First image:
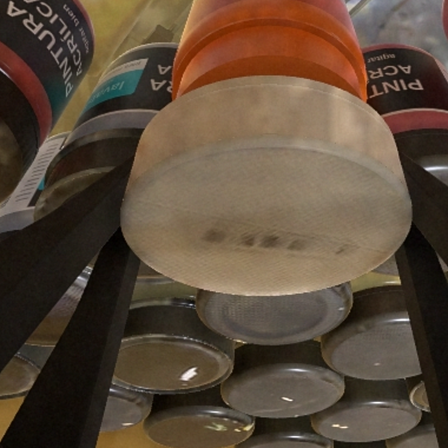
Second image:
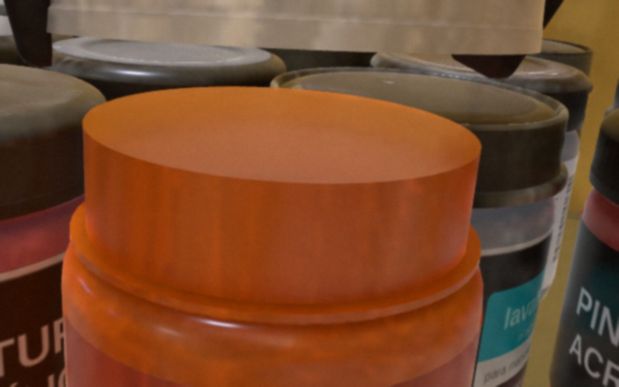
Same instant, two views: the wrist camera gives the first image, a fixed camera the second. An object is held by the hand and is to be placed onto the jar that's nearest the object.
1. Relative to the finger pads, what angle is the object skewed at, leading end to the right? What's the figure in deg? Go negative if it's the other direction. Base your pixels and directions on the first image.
0
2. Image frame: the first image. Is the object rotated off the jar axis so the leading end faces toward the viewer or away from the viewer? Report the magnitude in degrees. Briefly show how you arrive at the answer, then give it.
If it were straight, the object would be seen about 49° from end-on
It's seen about 54° from end-on
Its rear end leans 54 - 49 = 5° away from the viewer, so its leading end points toward the viewer
Answer: toward, 5°
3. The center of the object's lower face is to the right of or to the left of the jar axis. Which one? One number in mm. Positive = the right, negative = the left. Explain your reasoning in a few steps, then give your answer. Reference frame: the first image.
Leading end at [268, 170], jar at [270, 137]
Gap along the axis ≈ 11.7 mm
Pushed straight on, it lands at [268, 137]
Its miss has a component of 2.1 px to the left
Scale that way ≈ 3.64 px/mm
Offset = 2.1 / 3.64 = 0.6 mm
Answer: -0.6
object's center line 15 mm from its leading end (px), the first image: [268, 226]
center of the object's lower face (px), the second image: [294, 39]
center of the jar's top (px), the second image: [284, 123]
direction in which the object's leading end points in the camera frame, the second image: [-0.04, 0.97, 0.24]
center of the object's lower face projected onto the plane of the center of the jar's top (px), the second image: [288, 123]
